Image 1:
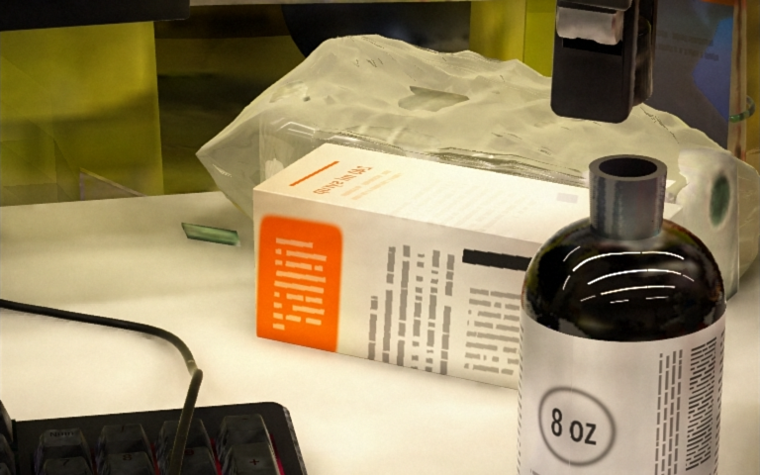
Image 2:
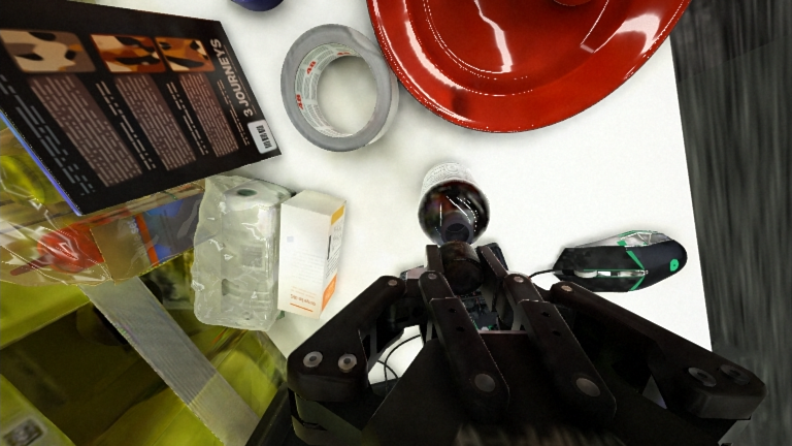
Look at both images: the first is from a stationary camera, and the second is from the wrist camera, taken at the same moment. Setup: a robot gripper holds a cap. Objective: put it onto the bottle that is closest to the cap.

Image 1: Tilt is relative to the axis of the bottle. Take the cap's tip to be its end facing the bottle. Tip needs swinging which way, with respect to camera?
Toward the camera.
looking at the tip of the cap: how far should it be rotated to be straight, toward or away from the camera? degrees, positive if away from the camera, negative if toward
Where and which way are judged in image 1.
-6°
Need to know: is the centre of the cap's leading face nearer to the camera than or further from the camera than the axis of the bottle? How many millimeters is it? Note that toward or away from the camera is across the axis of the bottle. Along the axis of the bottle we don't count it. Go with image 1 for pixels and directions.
Further, 3.6 mm
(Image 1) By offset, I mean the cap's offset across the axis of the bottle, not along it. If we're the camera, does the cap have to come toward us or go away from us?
toward us
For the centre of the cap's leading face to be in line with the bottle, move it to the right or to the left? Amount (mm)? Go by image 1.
Right, 7.1 mm
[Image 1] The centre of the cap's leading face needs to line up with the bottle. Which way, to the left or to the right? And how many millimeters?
Right, 7.1 mm
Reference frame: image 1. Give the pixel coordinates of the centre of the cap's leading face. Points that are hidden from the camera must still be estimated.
(604, 92)
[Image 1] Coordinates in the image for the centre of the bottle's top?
(627, 167)
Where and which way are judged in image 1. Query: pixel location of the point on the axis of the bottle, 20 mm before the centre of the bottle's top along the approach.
(630, 99)
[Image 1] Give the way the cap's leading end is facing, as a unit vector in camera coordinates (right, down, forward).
[0.06, 0.89, 0.44]
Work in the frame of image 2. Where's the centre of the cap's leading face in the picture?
(454, 258)
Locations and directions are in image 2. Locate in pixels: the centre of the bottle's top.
(457, 234)
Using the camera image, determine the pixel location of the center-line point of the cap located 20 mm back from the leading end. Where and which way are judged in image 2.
(460, 278)
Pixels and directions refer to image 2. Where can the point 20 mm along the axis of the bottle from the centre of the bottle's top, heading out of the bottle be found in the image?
(459, 247)
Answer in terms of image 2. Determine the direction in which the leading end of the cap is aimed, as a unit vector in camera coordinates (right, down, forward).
[0.03, -0.41, 0.91]
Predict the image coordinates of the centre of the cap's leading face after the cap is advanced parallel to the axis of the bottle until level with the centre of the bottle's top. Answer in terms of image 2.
(452, 244)
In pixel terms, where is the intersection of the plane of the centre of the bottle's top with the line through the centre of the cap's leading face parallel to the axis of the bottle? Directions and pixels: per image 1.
(602, 162)
